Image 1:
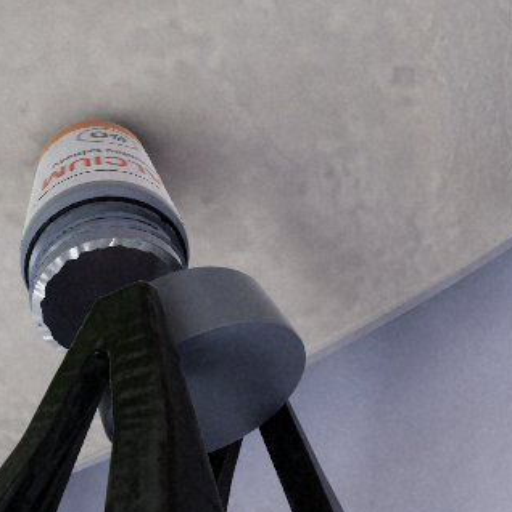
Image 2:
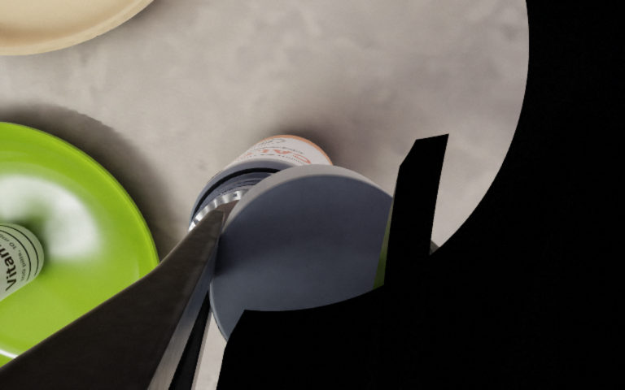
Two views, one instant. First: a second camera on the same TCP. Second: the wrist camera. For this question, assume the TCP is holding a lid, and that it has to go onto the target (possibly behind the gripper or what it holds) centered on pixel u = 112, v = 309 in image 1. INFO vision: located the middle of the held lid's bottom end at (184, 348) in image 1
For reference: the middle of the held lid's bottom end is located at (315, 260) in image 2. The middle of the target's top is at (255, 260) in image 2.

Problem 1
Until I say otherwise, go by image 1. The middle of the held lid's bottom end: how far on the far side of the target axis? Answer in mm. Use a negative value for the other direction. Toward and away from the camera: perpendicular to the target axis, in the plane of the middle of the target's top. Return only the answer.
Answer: 9.5
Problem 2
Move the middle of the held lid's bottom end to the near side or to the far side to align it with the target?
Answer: near side
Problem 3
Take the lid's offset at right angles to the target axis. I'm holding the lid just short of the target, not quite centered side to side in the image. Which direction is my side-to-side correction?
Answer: Leftward.
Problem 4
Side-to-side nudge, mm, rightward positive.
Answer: -14.9 mm
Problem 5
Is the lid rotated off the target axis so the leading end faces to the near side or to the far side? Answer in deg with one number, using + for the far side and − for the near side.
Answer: -3
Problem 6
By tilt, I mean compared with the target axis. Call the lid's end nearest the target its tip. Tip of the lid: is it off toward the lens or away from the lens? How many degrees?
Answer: Toward the lens, 3°
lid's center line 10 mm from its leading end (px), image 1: (199, 378)
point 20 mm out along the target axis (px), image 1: (122, 367)
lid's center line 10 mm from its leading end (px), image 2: (319, 274)
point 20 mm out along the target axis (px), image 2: (241, 291)
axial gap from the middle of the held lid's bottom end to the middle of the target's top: 10.4 mm
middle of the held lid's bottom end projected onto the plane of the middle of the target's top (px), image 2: (316, 246)
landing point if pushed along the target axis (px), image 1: (175, 321)
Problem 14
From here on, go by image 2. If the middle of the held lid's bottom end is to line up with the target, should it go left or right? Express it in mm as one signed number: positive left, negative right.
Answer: 15.6
